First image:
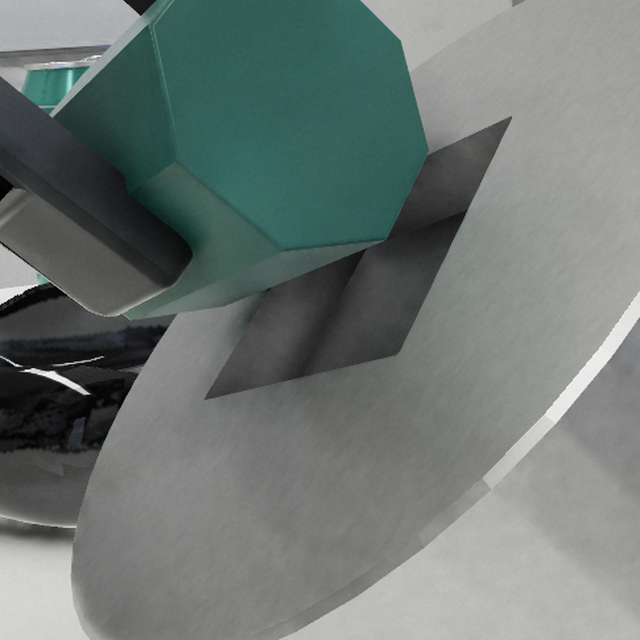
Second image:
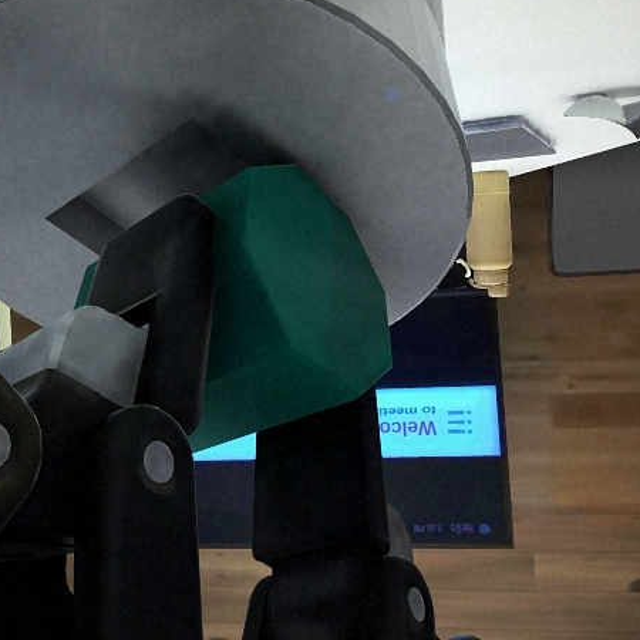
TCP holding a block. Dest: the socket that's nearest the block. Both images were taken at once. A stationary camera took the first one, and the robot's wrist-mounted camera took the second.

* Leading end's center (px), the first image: (317, 235)
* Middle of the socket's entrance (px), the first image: (351, 263)
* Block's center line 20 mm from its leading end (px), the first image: (213, 143)
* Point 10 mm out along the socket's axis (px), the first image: (299, 214)
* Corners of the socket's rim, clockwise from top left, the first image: (321, 204), (513, 114), (398, 354), (202, 400)
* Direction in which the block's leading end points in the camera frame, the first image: [0.71, 0.62, 0.32]
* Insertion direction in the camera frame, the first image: [0.69, 0.65, 0.32]
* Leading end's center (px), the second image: (239, 236)
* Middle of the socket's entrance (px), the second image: (185, 228)
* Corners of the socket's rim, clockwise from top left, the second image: (44, 218), (192, 116), (327, 239), (179, 309)
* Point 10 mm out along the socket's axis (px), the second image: (178, 267)
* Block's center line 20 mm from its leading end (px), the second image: (230, 319)
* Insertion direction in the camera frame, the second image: [0.07, -0.74, 0.67]
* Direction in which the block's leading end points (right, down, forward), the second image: [0.09, -0.72, 0.69]
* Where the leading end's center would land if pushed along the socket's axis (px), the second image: (240, 226)
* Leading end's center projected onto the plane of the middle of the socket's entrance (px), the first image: (329, 246)
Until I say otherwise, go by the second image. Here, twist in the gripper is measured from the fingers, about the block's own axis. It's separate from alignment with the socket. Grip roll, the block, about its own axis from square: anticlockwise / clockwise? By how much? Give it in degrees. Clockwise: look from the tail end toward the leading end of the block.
1° anticlockwise
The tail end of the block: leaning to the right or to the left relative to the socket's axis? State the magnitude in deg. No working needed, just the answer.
1° left
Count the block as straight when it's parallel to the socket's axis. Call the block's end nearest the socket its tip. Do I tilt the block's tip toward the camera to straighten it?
Yes.
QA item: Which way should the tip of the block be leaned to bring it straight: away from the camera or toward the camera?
The tip should be leaned 2° toward the camera.
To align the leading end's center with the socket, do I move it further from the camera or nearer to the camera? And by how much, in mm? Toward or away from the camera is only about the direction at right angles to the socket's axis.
2.7 mm further
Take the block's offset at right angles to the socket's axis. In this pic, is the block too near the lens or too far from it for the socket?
Too near
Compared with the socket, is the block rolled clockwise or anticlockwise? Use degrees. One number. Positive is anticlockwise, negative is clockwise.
1
